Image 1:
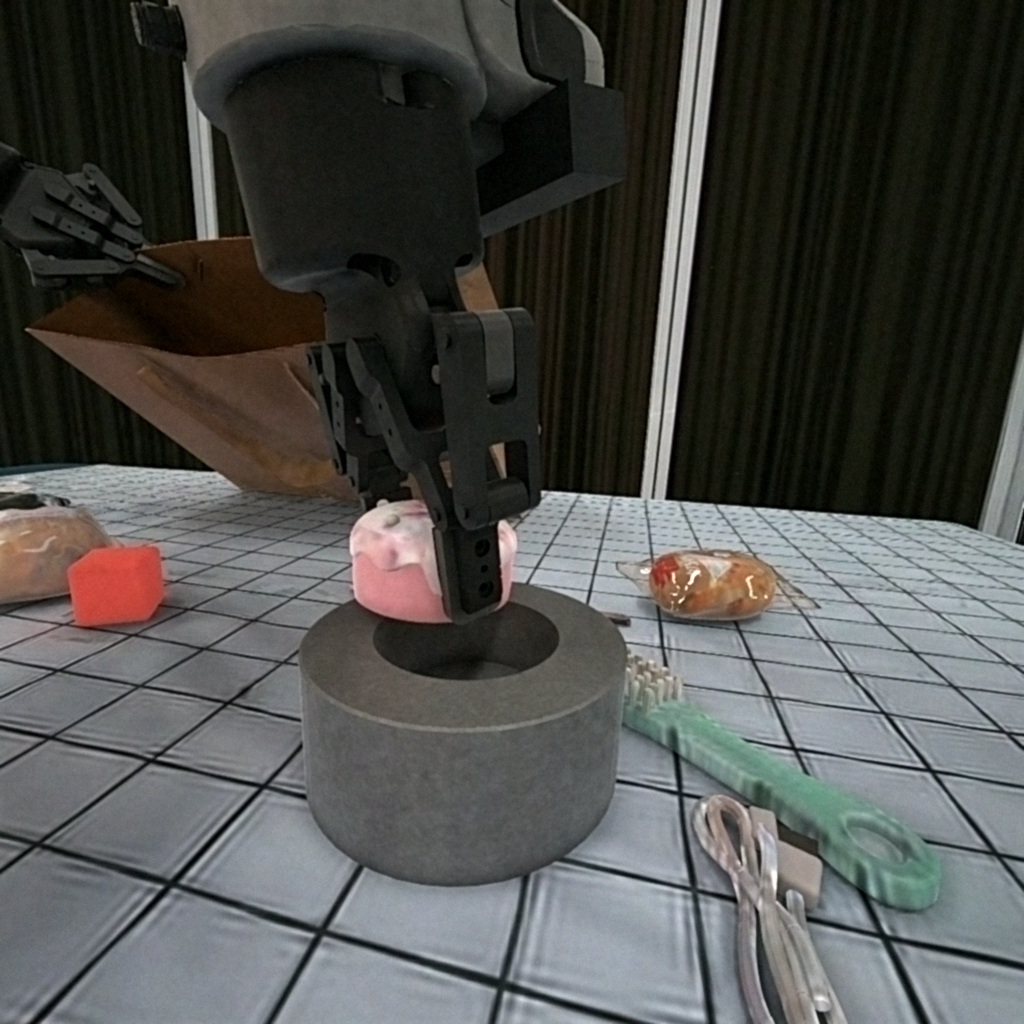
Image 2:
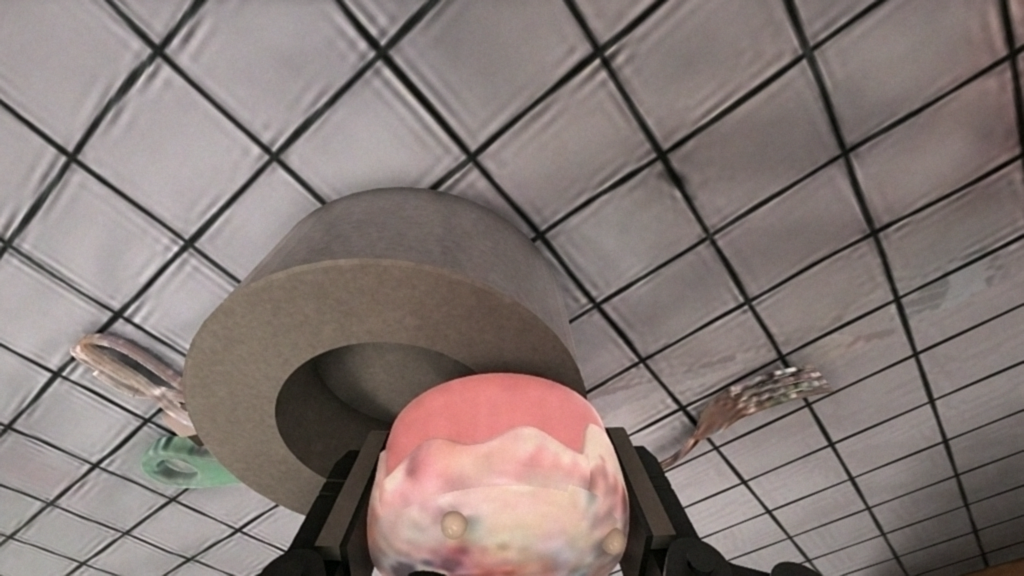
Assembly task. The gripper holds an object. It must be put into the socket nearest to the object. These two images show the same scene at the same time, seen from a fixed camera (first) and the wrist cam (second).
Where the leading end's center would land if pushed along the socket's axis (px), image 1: [433, 602]
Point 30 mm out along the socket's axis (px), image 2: [371, 530]
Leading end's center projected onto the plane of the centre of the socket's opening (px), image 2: [497, 434]
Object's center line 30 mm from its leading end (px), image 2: [500, 547]
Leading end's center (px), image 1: [433, 595]
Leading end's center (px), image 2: [498, 442]
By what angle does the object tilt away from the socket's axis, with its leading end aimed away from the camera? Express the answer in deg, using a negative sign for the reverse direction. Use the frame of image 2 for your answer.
-3
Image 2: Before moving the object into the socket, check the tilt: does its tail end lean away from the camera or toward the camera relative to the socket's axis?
Away
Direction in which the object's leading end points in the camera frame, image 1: [-0.07, 0.98, 0.18]
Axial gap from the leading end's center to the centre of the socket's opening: 0.0031 m
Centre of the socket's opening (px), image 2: [394, 430]
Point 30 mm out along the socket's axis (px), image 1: [469, 554]
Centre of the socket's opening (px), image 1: [467, 631]
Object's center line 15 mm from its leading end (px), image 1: [434, 561]
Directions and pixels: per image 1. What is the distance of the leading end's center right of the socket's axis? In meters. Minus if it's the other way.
-0.0138
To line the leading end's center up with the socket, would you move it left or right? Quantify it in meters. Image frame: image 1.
Right, 0.0138 m
